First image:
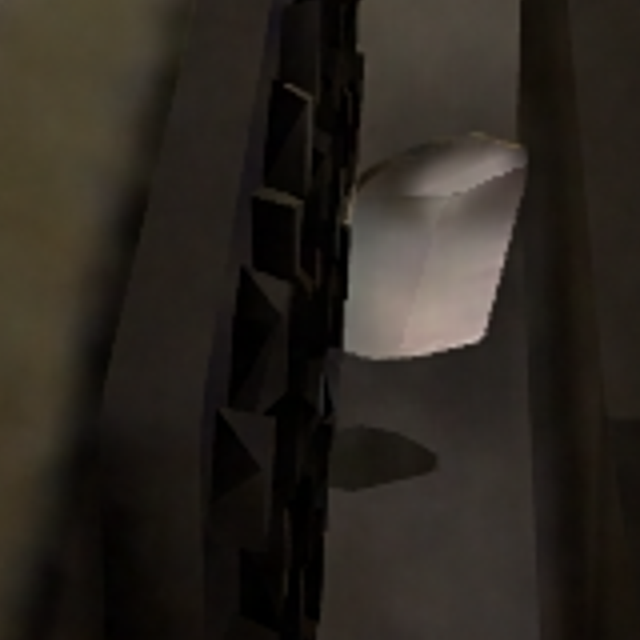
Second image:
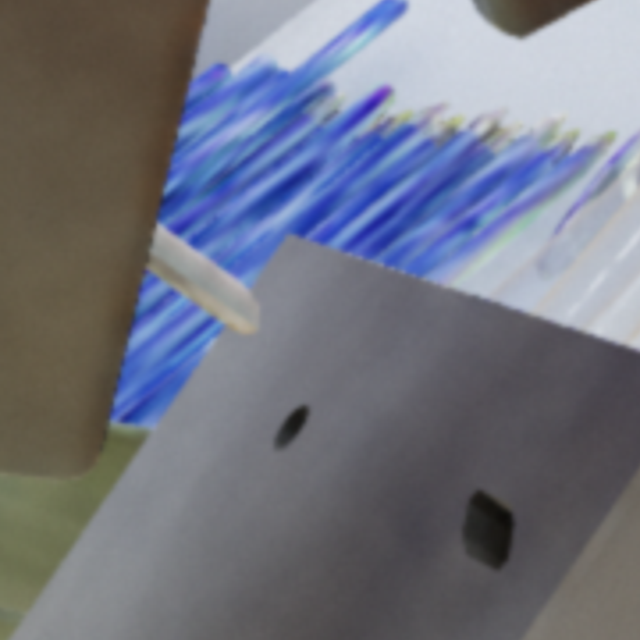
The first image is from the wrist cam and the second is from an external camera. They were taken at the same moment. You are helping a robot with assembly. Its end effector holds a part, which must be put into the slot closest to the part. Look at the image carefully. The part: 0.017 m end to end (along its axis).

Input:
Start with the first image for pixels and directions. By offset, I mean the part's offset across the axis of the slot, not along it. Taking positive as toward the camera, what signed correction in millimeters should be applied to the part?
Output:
-1.6 mm

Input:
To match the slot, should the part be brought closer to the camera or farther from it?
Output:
Farther

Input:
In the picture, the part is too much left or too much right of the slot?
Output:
Too much right
